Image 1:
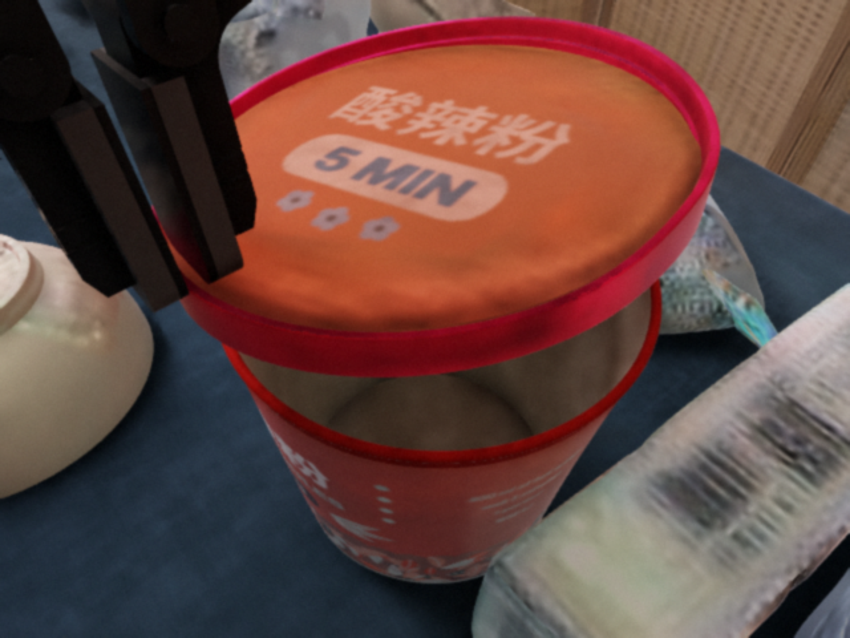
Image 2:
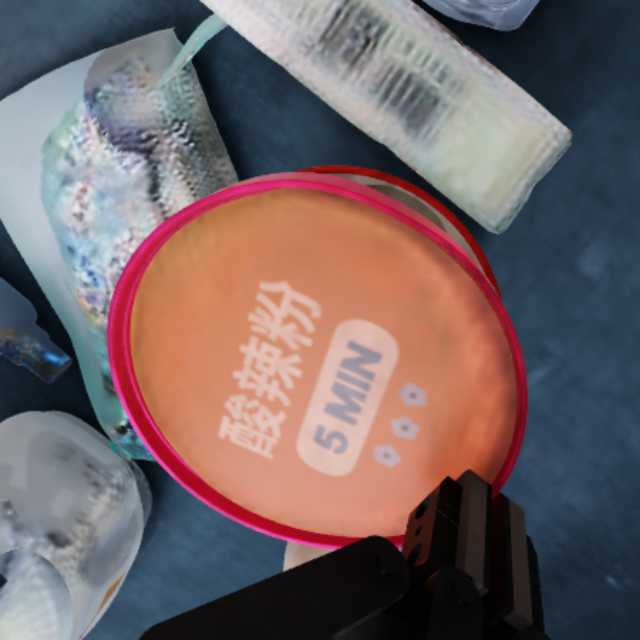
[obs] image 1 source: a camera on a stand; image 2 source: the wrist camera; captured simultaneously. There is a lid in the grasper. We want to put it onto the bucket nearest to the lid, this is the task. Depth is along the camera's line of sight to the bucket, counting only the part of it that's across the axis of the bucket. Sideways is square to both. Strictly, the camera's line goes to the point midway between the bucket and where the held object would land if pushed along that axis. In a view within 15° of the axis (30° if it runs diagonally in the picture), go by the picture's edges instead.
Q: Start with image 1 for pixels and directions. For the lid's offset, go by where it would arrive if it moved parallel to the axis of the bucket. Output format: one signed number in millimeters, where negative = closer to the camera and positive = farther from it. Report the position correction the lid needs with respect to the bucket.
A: -3.9
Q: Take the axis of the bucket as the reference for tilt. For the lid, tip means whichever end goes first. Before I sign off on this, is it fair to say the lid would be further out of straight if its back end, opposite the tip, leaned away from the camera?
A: Yes
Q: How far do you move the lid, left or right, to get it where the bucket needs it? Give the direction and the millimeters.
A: 3.0 mm right
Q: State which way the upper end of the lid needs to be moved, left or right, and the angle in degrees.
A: Right, 8 degrees
